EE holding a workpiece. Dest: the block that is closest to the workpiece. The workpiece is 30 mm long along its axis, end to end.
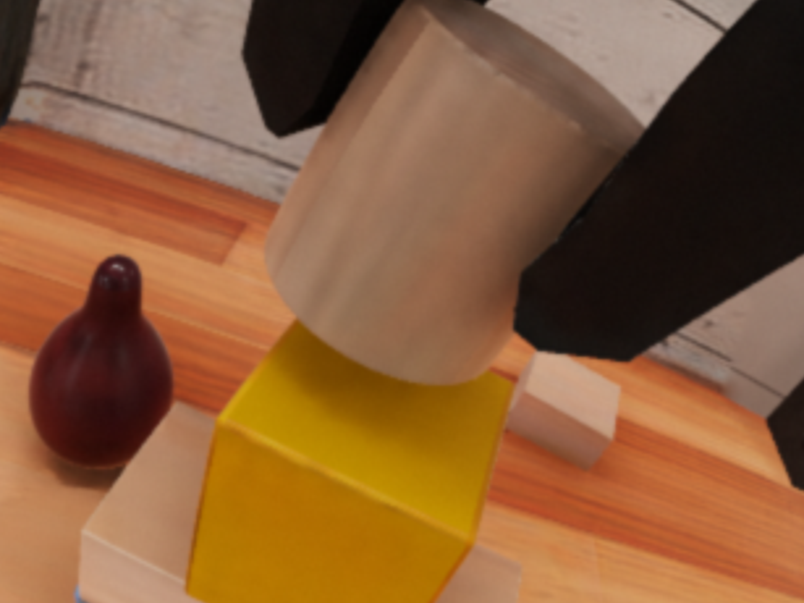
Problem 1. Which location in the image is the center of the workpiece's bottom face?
[383, 291]
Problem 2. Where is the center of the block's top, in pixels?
[387, 396]
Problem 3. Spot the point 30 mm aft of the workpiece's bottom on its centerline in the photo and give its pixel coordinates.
[544, 66]
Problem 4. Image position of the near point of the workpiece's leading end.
[346, 360]
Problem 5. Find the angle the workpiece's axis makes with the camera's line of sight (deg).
60.1 degrees
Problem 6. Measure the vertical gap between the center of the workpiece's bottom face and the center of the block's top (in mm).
7.0 mm
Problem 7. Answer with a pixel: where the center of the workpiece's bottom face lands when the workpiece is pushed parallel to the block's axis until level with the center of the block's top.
[361, 339]
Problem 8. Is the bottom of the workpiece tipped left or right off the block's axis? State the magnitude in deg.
left, 6.2 degrees
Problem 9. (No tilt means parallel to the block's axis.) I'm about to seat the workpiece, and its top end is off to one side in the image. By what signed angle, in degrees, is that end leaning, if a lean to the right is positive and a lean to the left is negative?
6.2°
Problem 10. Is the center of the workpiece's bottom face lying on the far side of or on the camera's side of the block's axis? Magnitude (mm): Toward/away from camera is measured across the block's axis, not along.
far side, 7.6 mm
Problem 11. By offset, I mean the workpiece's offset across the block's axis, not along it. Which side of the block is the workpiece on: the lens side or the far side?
the far side
